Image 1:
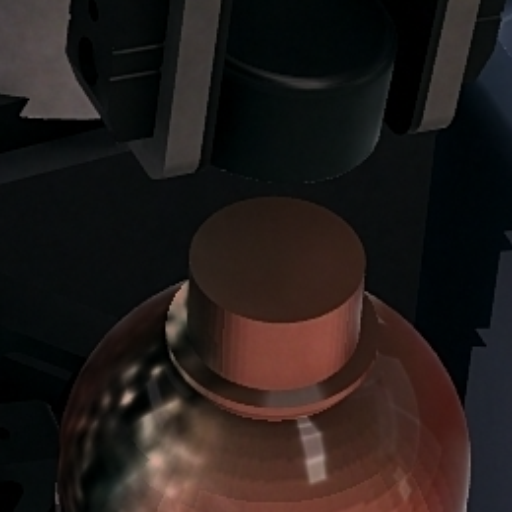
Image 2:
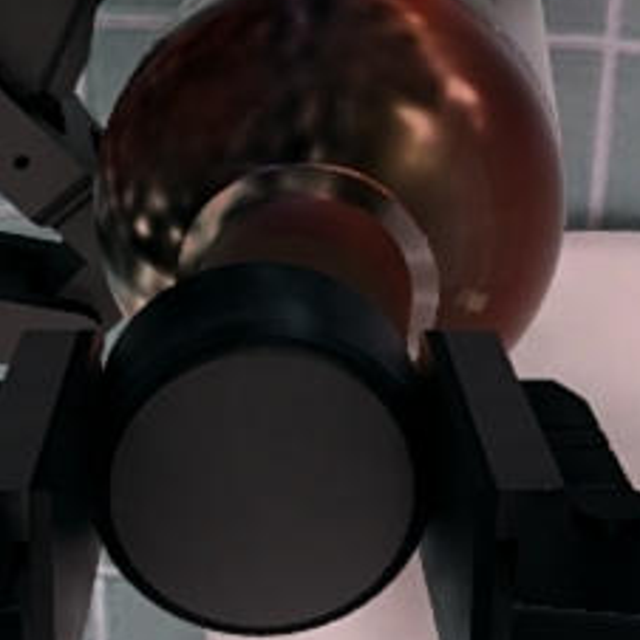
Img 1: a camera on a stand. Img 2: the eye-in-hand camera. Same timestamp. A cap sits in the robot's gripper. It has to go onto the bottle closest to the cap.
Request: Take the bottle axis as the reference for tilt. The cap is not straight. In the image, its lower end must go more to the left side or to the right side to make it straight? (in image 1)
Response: right
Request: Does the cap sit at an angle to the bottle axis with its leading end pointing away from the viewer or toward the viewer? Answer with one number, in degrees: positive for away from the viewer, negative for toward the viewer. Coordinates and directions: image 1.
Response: -5
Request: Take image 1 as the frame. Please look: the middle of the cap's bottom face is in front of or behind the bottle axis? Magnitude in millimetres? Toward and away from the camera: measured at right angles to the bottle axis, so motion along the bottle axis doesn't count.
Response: 3.3 mm behind
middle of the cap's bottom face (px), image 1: [269, 112]
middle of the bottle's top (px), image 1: [277, 258]
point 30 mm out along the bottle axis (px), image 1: [287, 102]
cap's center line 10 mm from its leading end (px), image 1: [280, 54]
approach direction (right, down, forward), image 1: [-0.09, 0.69, 0.72]
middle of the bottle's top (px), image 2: [292, 341]
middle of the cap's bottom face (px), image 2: [258, 411]
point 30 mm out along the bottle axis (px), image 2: [258, 474]
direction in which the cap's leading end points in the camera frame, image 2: [-0.02, -0.31, 0.95]
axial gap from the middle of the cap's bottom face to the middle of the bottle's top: 25.0 mm
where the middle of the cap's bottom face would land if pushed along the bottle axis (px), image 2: [287, 307]
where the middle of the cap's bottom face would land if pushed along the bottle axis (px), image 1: [261, 241]
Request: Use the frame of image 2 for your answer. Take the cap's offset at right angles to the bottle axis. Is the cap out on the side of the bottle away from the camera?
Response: No
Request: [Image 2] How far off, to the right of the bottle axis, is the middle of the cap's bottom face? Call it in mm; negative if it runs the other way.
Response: -1.5
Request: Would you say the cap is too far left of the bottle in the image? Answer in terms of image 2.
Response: Yes
